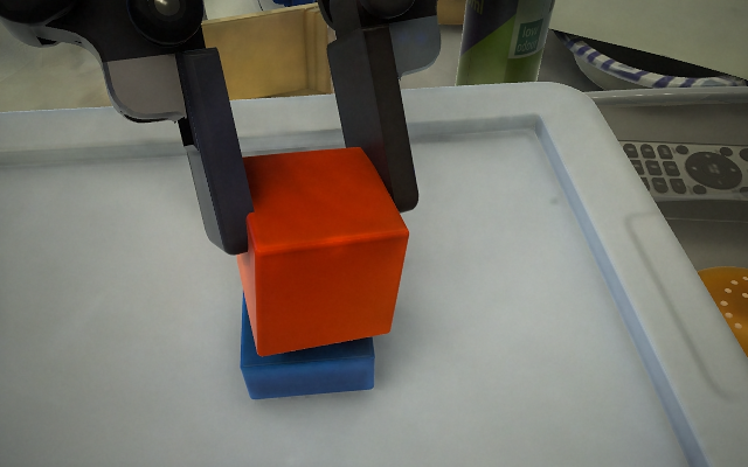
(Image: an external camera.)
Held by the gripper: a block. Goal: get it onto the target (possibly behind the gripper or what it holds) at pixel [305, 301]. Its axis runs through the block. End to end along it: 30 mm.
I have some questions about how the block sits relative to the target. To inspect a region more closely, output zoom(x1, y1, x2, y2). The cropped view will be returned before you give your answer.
zoom(170, 100, 510, 440)
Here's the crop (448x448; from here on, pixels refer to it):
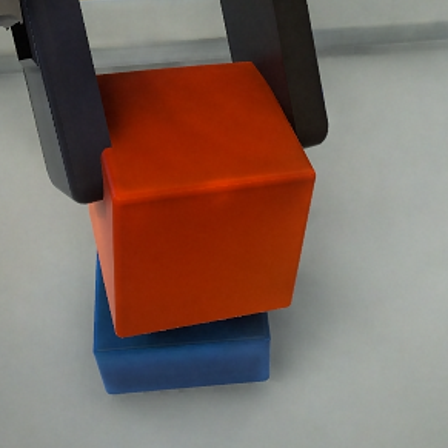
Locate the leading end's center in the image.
[185, 258]
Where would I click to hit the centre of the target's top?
[178, 265]
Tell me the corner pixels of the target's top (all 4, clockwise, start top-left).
[96, 201], [252, 189], [271, 338], [91, 355]
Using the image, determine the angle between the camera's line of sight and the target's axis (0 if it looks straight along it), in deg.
35 degrees
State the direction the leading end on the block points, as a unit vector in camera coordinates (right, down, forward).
[-0.11, 0.75, 0.65]
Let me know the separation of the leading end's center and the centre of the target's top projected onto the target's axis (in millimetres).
6.0 mm
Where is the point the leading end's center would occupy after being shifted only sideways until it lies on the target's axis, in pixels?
[176, 245]
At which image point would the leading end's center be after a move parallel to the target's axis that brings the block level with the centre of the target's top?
[188, 277]
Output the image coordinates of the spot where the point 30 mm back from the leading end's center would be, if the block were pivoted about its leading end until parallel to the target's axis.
[172, 137]
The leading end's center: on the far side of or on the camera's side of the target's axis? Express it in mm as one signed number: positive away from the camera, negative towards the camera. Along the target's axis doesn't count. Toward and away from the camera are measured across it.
-2.9
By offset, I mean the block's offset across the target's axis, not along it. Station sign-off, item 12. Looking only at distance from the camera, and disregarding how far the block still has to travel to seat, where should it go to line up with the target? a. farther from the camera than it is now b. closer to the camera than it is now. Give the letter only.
a
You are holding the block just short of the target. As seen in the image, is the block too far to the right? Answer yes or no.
Yes
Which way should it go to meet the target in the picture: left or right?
Left
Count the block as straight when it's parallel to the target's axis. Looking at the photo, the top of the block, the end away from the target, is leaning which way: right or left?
right
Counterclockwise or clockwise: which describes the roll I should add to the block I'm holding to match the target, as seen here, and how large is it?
Clockwise, 11°.
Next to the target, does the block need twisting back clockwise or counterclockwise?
clockwise
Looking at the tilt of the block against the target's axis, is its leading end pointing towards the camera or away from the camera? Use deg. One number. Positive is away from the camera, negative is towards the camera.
-7
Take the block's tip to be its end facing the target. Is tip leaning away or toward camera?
toward
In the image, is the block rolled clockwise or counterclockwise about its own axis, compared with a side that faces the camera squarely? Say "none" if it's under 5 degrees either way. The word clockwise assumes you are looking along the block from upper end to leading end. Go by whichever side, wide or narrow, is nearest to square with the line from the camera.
counterclockwise
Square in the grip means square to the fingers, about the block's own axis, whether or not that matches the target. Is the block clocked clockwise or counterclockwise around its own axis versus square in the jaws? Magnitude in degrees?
clockwise, 8 degrees
